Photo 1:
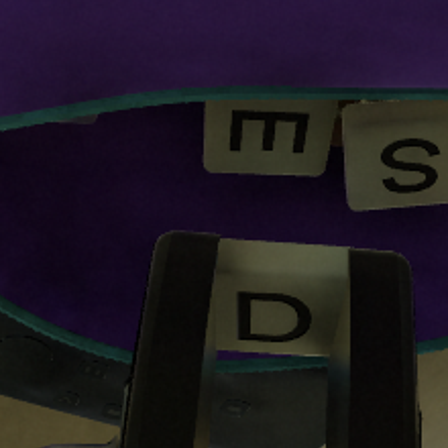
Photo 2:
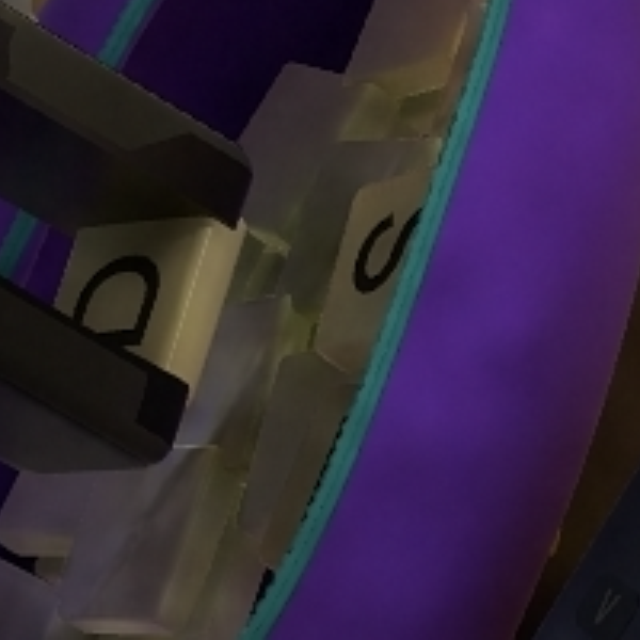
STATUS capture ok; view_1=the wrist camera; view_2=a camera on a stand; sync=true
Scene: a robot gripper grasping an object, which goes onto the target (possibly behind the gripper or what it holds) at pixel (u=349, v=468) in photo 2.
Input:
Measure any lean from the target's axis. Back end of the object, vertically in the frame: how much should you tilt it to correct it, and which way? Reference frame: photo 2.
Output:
4°, up
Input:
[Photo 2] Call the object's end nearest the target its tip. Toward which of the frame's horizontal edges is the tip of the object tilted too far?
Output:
Toward the top edge
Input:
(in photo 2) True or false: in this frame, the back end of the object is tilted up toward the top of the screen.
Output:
False
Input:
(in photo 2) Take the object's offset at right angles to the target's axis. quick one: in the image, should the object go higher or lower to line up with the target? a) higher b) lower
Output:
b
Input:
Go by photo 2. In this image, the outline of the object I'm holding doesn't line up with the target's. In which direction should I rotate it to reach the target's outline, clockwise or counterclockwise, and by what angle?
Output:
Clockwise, 2°.
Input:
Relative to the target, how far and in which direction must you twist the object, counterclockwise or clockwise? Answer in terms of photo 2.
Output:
Twist it 2° clockwise.
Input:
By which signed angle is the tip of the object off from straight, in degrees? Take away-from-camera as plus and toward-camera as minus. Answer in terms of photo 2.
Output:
+4°
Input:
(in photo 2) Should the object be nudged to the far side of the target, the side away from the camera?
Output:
Yes
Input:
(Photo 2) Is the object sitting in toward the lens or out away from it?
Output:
in
